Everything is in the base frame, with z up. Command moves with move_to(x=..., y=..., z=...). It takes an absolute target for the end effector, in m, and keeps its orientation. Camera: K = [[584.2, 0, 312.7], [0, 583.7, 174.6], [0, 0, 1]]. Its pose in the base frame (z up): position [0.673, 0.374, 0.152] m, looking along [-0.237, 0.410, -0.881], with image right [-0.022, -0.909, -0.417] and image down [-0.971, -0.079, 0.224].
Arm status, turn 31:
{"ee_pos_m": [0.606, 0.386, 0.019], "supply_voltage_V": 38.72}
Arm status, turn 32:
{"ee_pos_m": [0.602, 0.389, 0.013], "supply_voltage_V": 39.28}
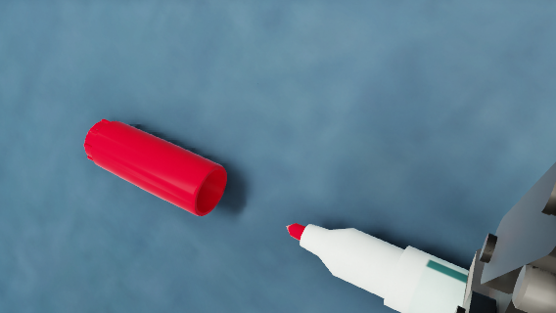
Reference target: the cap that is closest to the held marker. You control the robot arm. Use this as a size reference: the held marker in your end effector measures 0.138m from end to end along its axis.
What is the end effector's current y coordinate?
0.389
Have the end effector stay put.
move_to(x=0.602, y=0.389, z=0.013)
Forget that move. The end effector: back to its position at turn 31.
move_to(x=0.606, y=0.386, z=0.019)
